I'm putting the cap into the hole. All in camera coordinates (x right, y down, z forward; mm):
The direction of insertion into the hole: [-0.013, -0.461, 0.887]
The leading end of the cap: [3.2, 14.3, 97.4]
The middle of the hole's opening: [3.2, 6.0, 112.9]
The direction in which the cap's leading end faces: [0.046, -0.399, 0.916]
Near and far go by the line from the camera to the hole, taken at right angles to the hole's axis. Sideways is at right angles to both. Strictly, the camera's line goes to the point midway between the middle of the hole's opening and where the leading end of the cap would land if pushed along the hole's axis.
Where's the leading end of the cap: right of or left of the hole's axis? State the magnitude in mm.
0 mm
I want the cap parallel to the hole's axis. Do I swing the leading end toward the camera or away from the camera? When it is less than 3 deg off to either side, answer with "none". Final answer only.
Toward
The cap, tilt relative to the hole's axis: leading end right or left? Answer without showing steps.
Right
